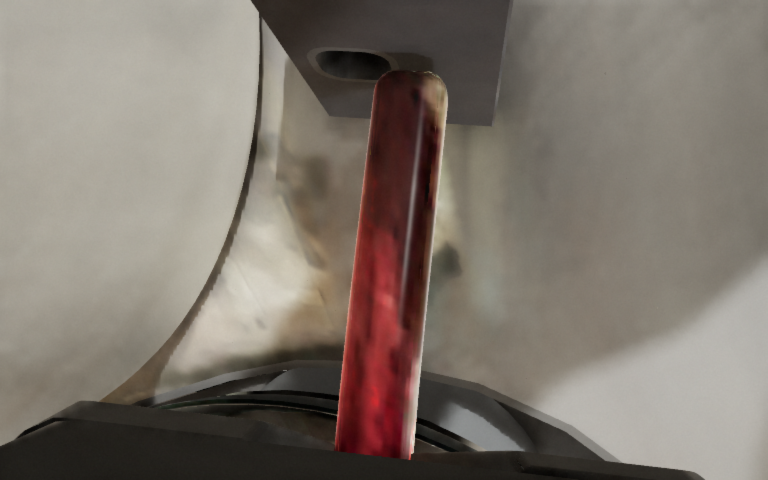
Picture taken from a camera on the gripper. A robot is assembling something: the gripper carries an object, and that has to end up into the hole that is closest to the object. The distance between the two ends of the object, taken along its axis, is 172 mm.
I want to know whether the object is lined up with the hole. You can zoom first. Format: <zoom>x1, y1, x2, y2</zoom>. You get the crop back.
<zoom>280, 0, 680, 400</zoom>
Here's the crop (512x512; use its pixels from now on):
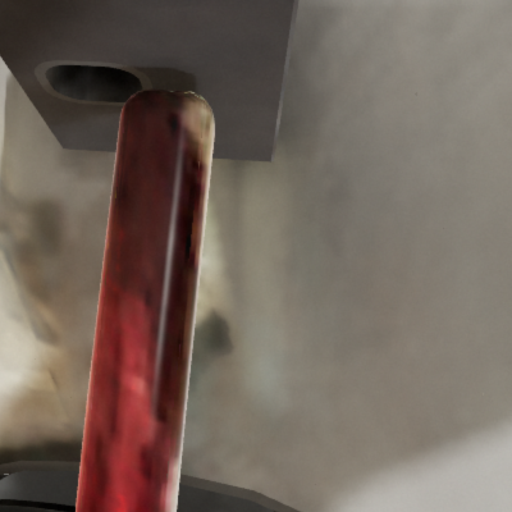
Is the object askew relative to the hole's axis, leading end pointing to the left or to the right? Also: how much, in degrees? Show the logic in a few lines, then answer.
Leading end at [170, 95]
50 mm back along its center line: [139, 400]
If it were straight, that would be at [137, 400]
The difference has a component of 2.3 px to the right
At about 6.33 px/mm, that's 2.3 / 6.33 = 0.4 mm
Its back end leans asin(0.4 / 50) = 0° that way
Final answer: 0°
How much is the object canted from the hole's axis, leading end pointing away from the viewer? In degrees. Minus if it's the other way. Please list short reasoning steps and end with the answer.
If it were straight, the object would be seen about 68° from end-on
It's seen about 69° from end-on
Its back end leans 69 - 68 = 1° away from the viewer, so its leading end points toward the viewer
Final answer: -1
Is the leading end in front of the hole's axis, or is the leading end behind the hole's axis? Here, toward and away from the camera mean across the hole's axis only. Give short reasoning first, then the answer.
Leading end at [170, 95], hole at [95, 84]
Gap along the axis ≈ 2.8 mm
Pushed straight in, it lands at [172, 79]
Its miss has a component of 14.5 px toward the viewer
Scale that way ≈ 2.43 px/mm
Offset = 14.5 / 2.43 = 6.0 mm
Final answer: In front
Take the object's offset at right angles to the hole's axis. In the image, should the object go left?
Yes
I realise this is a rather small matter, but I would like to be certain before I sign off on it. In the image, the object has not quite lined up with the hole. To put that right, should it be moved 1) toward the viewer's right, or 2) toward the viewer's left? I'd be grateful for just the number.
2
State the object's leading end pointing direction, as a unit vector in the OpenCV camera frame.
[0.10, -0.99, 0.09]
